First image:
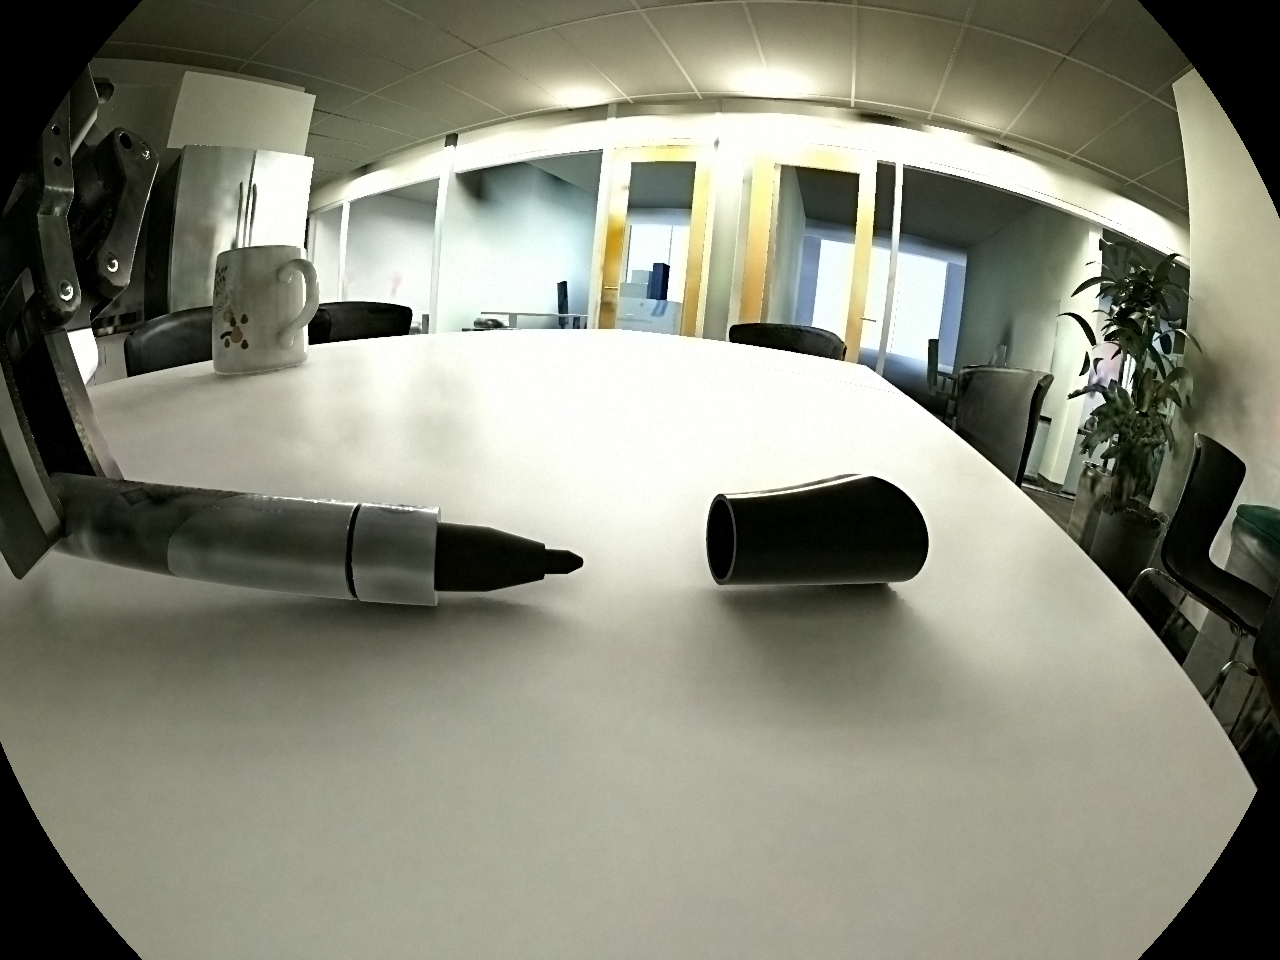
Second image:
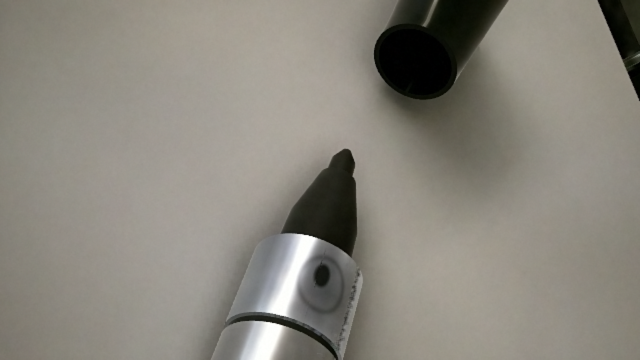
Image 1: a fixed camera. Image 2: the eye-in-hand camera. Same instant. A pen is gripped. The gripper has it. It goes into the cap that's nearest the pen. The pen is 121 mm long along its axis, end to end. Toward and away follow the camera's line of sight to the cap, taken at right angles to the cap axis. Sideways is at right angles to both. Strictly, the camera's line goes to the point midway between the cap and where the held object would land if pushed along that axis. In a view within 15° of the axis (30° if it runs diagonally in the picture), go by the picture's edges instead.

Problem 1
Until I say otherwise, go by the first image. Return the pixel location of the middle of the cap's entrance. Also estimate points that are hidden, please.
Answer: (720,539)

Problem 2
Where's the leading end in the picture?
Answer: (583,562)

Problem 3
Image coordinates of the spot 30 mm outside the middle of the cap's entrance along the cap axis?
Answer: (540,539)

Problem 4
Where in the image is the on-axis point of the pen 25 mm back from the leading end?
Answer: (430,555)

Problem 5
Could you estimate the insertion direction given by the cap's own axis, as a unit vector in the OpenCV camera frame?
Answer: [0.99, 0.02, 0.16]

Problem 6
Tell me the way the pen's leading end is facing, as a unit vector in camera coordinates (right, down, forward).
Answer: [0.94, 0.07, 0.34]

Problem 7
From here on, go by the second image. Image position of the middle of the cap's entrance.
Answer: (414,63)

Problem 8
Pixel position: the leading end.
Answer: (347,150)

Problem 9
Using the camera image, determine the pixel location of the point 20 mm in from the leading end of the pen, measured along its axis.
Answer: (314,248)

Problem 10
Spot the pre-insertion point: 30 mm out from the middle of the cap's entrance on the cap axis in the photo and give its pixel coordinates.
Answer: (345,171)

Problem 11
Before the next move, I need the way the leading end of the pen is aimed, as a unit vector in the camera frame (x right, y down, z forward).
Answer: [0.25, -0.71, 0.65]

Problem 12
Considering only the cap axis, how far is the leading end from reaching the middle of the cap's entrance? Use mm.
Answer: 22.9 mm

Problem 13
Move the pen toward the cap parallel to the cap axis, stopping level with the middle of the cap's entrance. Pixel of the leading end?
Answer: (398,72)

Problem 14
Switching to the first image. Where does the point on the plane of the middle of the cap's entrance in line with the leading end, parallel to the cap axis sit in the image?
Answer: (716,560)

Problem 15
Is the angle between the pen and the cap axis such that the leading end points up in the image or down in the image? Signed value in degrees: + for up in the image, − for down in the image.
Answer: -1

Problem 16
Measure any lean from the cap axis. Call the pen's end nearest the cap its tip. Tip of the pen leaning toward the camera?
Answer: No

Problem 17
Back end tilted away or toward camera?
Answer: toward

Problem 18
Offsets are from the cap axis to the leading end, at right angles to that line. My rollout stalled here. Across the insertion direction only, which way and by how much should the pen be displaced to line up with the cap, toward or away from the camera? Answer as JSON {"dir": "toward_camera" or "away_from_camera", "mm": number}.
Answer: {"dir": "toward_camera", "mm": 1.9}

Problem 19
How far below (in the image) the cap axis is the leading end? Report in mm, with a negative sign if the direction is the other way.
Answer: 3.6

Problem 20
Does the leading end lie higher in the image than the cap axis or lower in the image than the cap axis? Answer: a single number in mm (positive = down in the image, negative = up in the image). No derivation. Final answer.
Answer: 3.6
